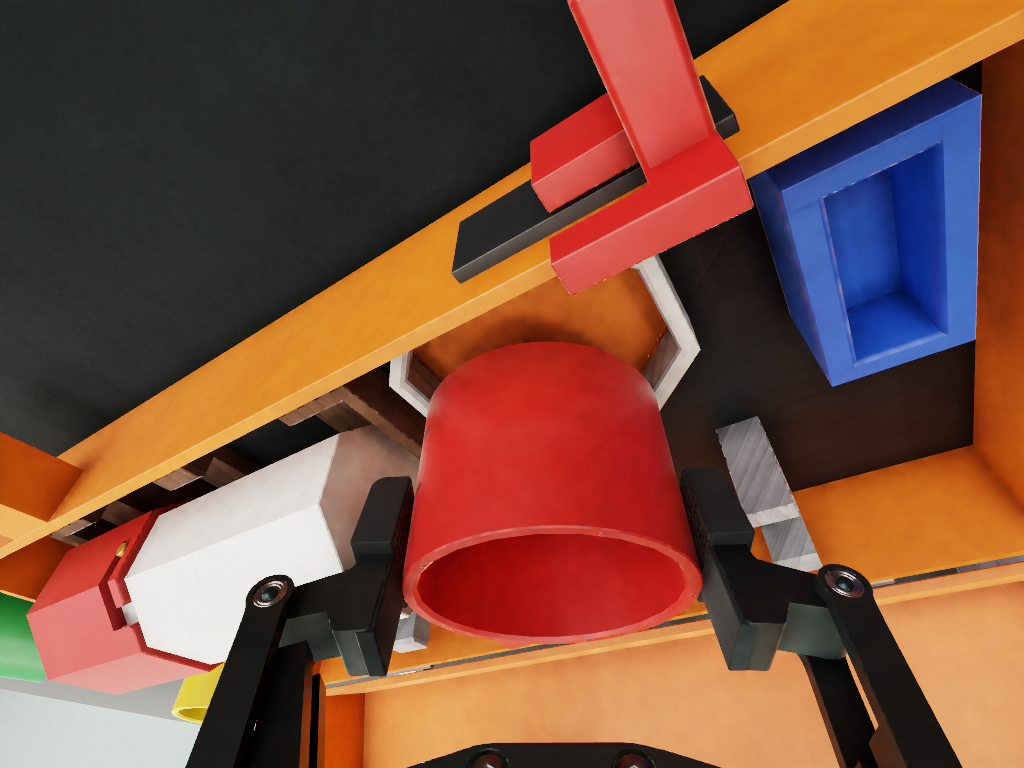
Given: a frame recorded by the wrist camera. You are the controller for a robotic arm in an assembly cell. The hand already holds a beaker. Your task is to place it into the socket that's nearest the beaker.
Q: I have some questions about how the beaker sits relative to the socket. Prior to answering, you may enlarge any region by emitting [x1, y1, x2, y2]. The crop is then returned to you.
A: [190, 130, 770, 710]
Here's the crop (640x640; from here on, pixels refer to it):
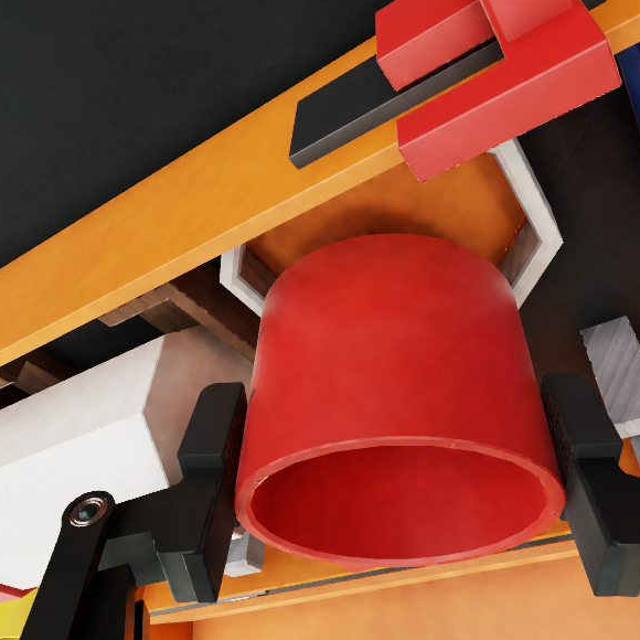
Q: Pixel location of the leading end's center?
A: (388, 325)
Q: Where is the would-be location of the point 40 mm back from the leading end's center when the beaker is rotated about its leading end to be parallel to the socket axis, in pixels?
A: (394, 504)
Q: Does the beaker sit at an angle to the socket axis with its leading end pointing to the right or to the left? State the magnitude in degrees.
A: Left, 1 degree
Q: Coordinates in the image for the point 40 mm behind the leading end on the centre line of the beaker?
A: (396, 504)
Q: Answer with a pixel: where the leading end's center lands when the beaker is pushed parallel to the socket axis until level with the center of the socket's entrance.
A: (387, 315)
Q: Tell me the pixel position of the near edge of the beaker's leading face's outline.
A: (385, 231)
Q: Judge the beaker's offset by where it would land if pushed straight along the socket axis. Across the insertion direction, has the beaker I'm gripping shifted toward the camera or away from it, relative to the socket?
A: It has shifted away from the camera.
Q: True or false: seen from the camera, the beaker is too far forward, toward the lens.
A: False
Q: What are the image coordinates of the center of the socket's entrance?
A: (384, 263)
